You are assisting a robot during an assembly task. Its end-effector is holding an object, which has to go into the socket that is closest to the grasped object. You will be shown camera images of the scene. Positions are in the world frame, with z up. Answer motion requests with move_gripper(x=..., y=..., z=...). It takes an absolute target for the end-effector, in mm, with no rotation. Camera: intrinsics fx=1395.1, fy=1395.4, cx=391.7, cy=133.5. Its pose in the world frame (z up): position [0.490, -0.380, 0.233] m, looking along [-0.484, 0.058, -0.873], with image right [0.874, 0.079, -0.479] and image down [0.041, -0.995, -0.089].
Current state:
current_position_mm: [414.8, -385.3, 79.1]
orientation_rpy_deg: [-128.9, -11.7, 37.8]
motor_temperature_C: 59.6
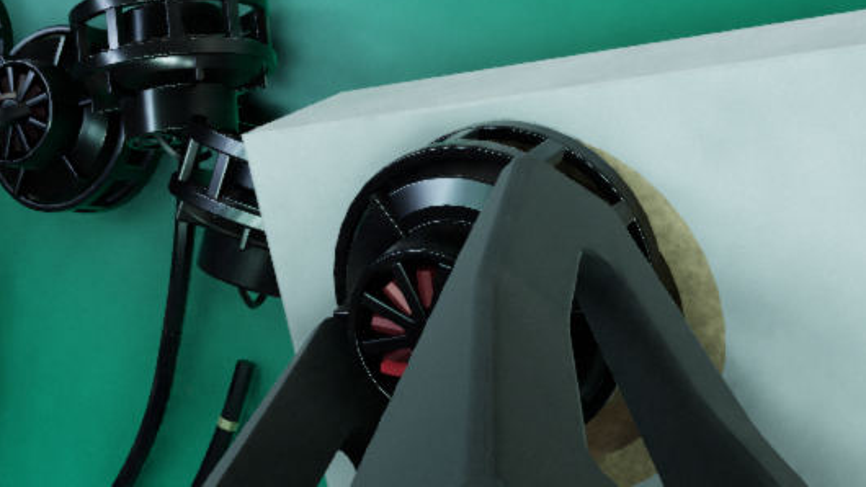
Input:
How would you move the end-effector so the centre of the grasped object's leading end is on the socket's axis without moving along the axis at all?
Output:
move_gripper(x=416.2, y=-392.2, z=76.7)
